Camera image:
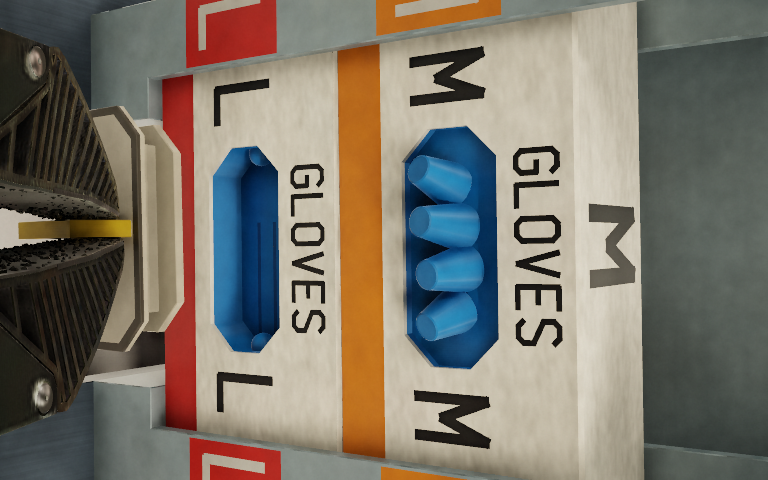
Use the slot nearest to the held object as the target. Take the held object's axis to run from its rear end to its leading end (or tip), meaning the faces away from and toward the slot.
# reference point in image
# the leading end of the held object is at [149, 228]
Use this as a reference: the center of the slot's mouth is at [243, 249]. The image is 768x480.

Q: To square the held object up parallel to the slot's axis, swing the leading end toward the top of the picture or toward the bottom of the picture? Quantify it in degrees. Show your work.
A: Leading end at [149, 228]
20 mm back along its center line: [78, 229]
If it were straight, that would be at [81, 228]
The difference has a component of 1.4 px toward the bottom of the picture
At about 4.39 px/mm, that's 1.4 / 4.39 = 0.3 mm
Its rear end leans asin(0.3 / 20) = 1° that way, so its leading end points toward the top of the picture
Answer: 1° down
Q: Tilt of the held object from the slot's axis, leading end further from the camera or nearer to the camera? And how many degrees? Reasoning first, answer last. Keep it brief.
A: Leading end at [149, 228]
20 mm back along its center line: [78, 229]
If it were straight, that would be at [81, 228]
The difference has a component of 3.2 px further from the camera
At about 2.83 px/mm, that's 3.2 / 2.83 = 1.1 mm
Its rear end leans asin(1.1 / 20) = 3° that way, so its leading end points nearer to the camera
Answer: 3° nearer
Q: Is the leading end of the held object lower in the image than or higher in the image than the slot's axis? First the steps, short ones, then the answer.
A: Leading end at [149, 228], slot at [243, 249]
Gap along the axis ≈ 35.9 mm
Pushed straight in, it lands at [248, 230]
Its miss has a component of 19.1 px toward the top of the picture
Scale that way ≈ 3.56 px/mm
Offset = 19.1 / 3.56 = 5.4 mm
Answer: higher
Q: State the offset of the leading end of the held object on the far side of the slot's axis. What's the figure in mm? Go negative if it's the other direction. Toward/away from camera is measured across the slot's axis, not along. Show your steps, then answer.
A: Leading end at [149, 228], slot at [243, 249]
Gap along the axis ≈ 35.9 mm
Pushed straight in, it lands at [248, 230]
Its miss has a component of 5.1 px nearer to the camera
Scale that way ≈ 2.67 px/mm
Offset = 5.1 / 2.67 = 1.9 mm
Answer: -1.9
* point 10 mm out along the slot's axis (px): [218, 249]
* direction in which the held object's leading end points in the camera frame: [0.60, -0.02, 0.80]
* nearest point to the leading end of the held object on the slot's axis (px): [144, 250]
